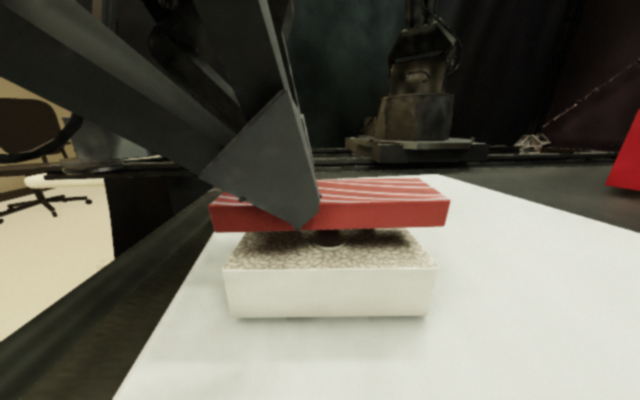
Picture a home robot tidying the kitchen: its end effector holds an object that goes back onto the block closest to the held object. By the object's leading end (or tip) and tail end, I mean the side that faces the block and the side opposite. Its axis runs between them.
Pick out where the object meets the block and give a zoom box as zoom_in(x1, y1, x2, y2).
zoom_in(160, 30, 480, 350)
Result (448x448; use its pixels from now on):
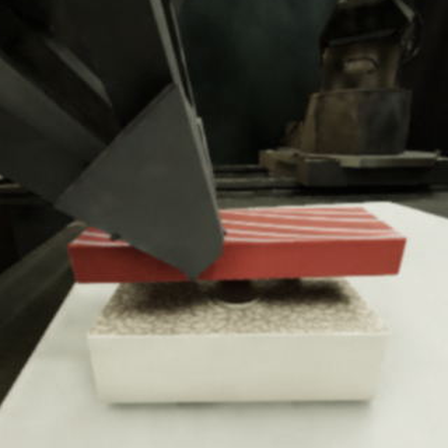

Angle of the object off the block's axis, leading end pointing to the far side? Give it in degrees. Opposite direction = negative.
3.8

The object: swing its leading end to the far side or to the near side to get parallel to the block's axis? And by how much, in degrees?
3.8° to the near side

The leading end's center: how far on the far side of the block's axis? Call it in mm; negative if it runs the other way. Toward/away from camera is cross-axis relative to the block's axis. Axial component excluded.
0.0

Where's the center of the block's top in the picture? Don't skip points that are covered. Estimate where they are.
(236, 289)

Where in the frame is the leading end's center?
(236, 256)

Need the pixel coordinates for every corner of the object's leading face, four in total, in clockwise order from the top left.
(110, 241), (355, 235), (403, 276), (73, 285)

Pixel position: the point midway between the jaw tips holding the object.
(206, 246)

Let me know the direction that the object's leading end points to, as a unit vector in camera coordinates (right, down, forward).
[0.02, 0.92, 0.39]

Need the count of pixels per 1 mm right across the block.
3.5

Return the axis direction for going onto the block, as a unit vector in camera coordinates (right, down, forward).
[0.00, 0.94, 0.33]

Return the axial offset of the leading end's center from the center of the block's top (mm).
10.3

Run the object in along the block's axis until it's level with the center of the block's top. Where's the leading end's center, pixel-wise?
(235, 290)
